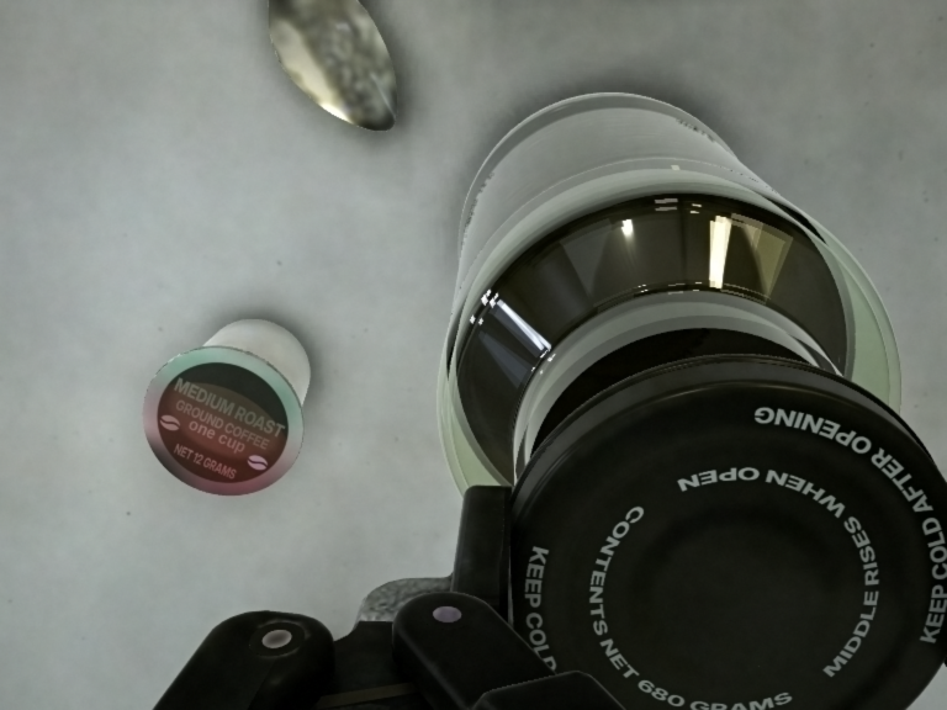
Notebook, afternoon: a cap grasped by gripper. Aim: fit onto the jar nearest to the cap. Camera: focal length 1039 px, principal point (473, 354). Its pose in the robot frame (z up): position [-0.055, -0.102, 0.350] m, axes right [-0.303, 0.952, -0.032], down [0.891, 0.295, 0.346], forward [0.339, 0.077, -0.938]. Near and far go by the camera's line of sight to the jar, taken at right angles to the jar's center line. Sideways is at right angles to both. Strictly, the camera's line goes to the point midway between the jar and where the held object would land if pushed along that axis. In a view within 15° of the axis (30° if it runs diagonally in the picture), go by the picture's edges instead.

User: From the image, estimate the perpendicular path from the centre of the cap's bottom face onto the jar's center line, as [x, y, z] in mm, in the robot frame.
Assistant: [-2.3, -1.8, 0.0]

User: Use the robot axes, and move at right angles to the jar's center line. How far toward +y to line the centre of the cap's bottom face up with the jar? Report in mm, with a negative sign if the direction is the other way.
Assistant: -2

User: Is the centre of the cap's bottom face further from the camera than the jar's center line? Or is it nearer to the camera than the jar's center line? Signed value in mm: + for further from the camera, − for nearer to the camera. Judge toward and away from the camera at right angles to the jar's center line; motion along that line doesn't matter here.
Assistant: 3

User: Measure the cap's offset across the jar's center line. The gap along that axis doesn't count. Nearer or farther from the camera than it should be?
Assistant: farther

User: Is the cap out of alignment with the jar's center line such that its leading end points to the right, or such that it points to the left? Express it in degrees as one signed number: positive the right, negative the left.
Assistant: 0.3

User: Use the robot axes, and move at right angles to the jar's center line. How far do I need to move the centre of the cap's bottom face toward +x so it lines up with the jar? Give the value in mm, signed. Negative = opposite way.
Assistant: -2

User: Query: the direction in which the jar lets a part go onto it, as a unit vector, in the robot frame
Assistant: [0.00, 0.00, -1.00]

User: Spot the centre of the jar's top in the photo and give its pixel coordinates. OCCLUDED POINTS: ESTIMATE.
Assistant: (693, 485)

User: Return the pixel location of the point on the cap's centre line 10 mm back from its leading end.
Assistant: (734, 599)

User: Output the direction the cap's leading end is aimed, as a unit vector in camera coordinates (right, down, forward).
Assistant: [0.04, -0.34, 0.94]

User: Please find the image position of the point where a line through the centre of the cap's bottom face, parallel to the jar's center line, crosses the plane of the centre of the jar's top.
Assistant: (698, 500)
